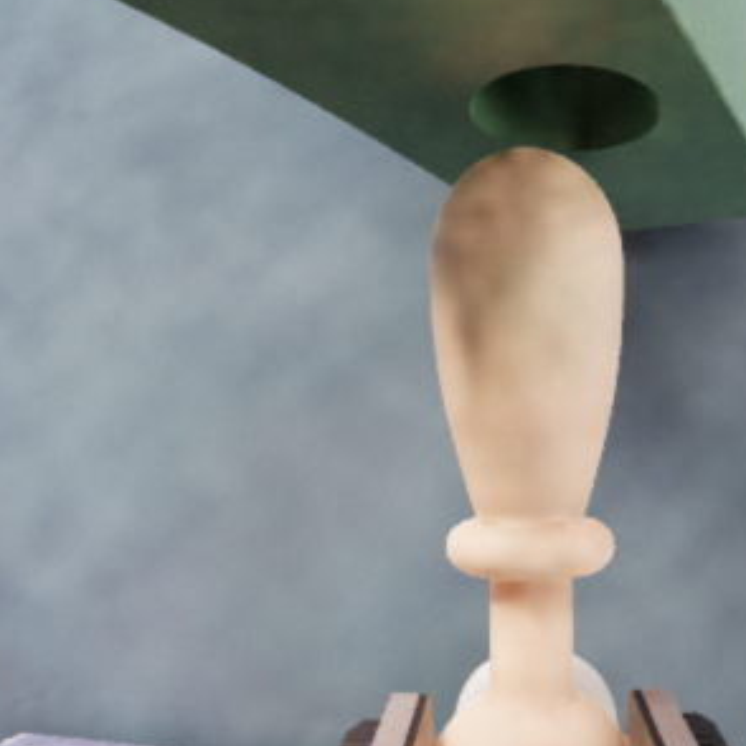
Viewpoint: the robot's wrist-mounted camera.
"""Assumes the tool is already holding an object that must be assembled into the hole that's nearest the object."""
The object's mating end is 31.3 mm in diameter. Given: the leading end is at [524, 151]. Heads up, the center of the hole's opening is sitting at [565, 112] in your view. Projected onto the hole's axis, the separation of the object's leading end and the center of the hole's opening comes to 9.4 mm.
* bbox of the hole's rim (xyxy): [469, 64, 661, 151]
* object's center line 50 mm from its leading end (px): [528, 446]
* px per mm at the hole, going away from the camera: 2.6
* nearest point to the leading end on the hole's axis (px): [566, 159]
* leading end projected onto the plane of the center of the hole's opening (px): [524, 103]

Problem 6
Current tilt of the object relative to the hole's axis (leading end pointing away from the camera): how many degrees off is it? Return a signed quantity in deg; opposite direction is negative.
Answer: -8.3

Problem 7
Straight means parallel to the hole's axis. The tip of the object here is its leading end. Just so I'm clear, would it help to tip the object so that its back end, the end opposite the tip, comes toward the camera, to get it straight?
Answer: Yes

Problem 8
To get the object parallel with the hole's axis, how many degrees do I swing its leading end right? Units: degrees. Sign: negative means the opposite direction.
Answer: 1.2

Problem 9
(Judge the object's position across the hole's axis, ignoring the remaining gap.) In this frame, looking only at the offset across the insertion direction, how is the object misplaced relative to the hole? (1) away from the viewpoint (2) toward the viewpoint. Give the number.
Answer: 2

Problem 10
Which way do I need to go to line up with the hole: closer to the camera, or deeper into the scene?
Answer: Deeper into the scene.

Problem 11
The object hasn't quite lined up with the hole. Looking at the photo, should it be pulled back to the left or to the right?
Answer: It should be pulled back to the right.

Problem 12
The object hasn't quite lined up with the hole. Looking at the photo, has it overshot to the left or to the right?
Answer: It has overshot to the left.
